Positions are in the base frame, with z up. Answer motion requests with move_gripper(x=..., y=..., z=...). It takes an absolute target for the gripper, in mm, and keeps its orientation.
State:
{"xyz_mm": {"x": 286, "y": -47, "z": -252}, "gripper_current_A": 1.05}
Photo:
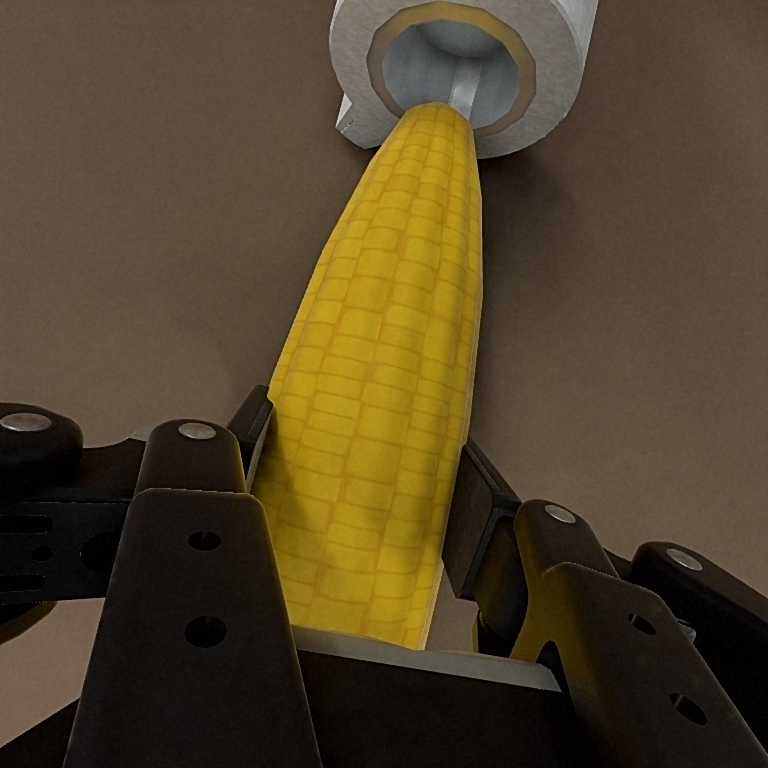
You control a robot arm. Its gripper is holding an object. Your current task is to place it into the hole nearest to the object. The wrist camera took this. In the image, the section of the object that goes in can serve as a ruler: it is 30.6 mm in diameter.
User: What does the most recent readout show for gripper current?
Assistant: 1.05 A
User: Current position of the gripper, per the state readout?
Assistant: {"x": 286, "y": -47, "z": -252}
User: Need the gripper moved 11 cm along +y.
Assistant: move_gripper(x=286, y=63, z=-252)
